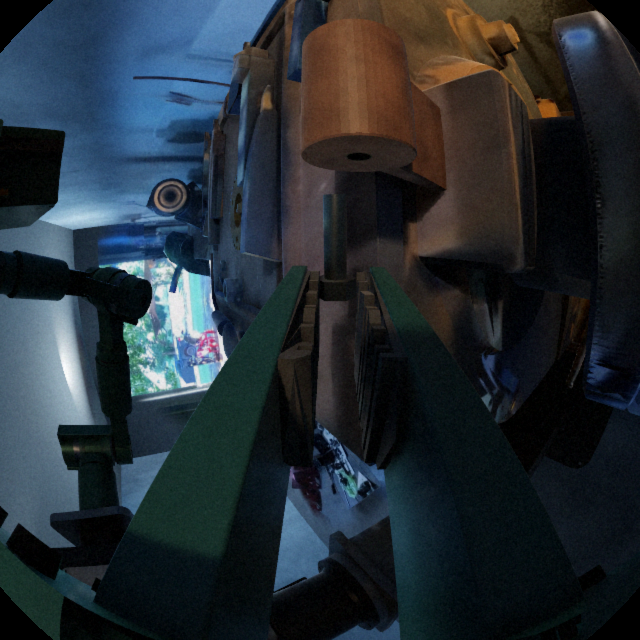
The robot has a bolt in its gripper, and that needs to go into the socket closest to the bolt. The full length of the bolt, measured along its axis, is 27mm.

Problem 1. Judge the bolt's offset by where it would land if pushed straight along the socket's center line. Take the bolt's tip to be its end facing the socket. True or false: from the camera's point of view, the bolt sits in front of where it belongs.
True
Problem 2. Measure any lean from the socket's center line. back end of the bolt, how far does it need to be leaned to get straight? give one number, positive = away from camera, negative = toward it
-9°
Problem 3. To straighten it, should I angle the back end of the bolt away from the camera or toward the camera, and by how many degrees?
Toward the camera, 9 degrees
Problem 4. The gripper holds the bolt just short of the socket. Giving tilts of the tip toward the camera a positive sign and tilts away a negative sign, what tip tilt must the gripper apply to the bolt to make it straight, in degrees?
-9°
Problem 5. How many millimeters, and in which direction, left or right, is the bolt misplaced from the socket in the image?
7 mm, left
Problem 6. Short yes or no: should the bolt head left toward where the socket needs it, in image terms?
No
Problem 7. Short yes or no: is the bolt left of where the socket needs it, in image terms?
Yes
